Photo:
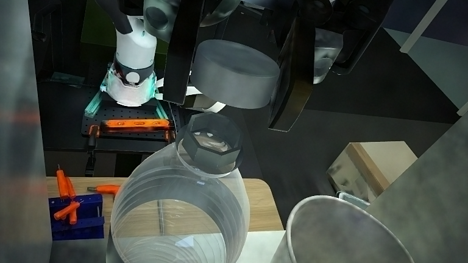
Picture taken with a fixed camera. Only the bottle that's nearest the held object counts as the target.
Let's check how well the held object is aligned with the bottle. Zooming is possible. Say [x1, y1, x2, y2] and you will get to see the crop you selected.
[130, 40, 290, 200]
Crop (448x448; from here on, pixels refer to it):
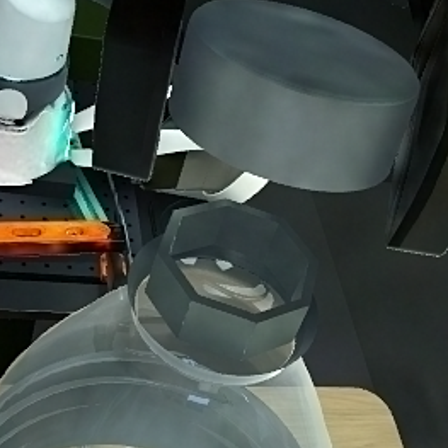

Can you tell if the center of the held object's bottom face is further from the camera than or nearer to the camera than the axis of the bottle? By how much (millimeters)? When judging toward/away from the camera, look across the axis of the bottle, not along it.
further, 1.8 mm

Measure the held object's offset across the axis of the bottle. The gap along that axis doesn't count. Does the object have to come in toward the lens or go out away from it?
in

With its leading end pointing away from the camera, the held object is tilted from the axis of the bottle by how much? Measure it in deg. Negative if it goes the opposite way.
-11

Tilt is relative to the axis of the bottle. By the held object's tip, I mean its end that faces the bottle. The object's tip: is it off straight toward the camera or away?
Toward, by 11°.

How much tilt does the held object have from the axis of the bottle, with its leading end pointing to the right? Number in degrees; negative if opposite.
3

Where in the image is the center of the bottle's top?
(240, 256)

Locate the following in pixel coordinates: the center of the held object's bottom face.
(281, 132)

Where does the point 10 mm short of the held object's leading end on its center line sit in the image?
(305, 55)

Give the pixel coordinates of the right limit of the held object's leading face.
(390, 169)

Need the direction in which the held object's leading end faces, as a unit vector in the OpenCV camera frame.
[-0.29, 0.81, 0.51]

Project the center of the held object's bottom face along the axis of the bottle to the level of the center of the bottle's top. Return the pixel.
(237, 245)
